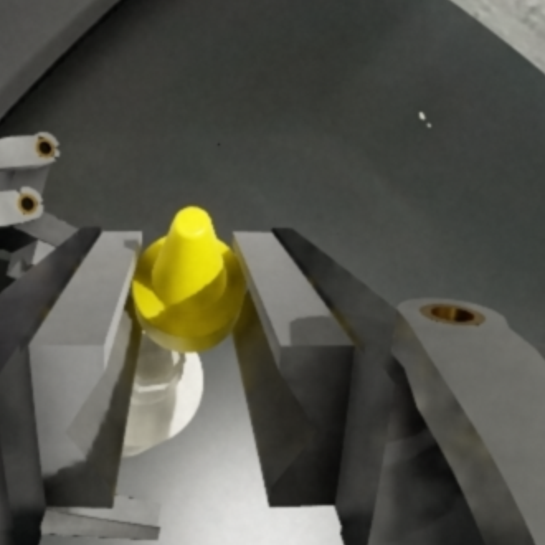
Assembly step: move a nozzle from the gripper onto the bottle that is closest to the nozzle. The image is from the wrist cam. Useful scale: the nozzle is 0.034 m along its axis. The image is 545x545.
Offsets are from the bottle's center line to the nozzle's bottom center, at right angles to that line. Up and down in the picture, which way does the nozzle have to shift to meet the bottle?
Down
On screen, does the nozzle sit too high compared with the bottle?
Yes
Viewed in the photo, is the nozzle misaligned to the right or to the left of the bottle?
Right
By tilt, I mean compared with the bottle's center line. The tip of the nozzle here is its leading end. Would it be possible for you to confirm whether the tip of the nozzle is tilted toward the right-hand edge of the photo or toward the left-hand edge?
It is tilted toward the right-hand edge.
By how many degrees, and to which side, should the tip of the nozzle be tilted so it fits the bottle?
8° to the left
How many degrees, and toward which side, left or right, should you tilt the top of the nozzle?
8 degrees, right
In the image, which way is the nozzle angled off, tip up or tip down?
Tip down
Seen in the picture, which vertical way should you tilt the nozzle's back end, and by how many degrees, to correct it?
Down, 5°
